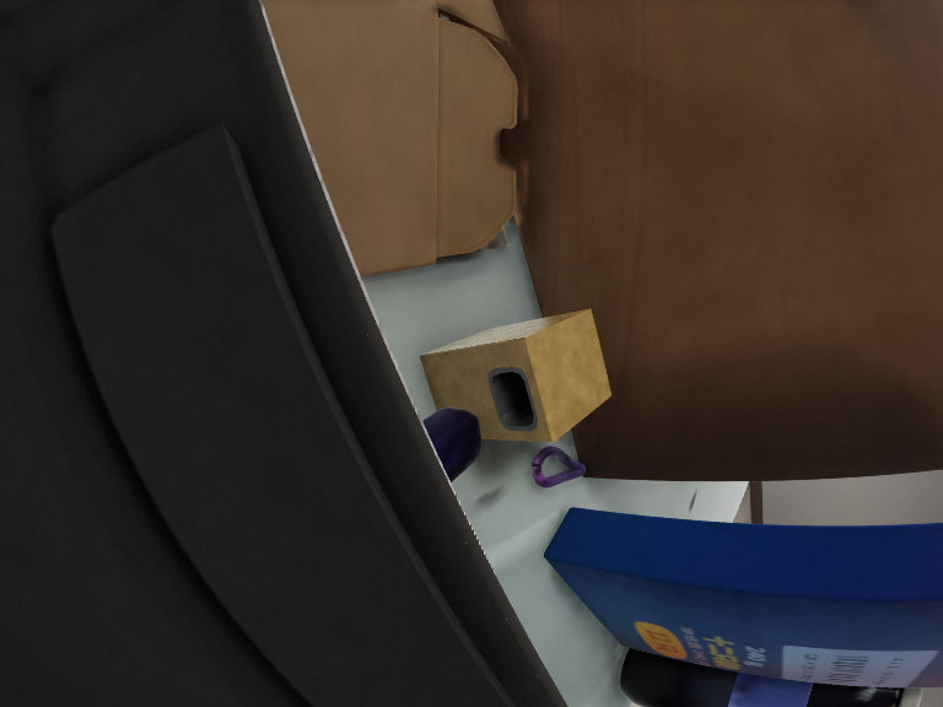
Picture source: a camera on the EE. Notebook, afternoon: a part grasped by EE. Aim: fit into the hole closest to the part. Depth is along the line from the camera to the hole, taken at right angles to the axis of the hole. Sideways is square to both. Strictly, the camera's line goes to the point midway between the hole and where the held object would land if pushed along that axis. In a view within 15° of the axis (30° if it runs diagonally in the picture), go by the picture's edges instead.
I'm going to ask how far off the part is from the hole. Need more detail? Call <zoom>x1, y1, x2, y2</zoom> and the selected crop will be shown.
<zoom>380, 310, 570, 500</zoom>
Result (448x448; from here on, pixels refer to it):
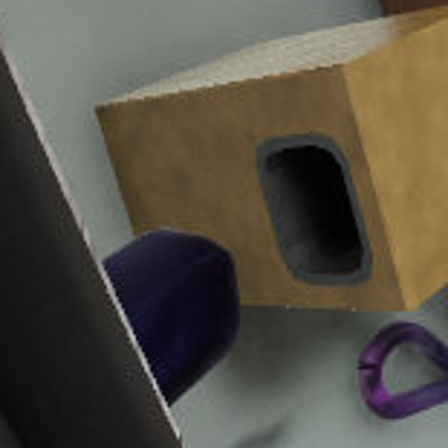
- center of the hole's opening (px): (312, 211)
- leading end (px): (207, 275)
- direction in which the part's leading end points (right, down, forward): [0.57, -0.36, 0.74]
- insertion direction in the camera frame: [0.68, -0.29, 0.67]
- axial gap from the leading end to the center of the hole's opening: 21.7 mm
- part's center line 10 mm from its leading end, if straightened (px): (149, 307)
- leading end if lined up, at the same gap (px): (205, 273)
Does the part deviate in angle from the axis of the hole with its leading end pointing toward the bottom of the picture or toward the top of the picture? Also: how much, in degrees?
up, 7 deg
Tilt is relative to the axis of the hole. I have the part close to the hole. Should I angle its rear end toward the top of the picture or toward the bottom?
Top
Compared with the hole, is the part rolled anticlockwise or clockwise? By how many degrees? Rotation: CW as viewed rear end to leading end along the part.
clockwise, 15 deg
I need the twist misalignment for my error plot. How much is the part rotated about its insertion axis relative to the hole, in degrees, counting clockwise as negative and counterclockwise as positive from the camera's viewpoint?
-15°
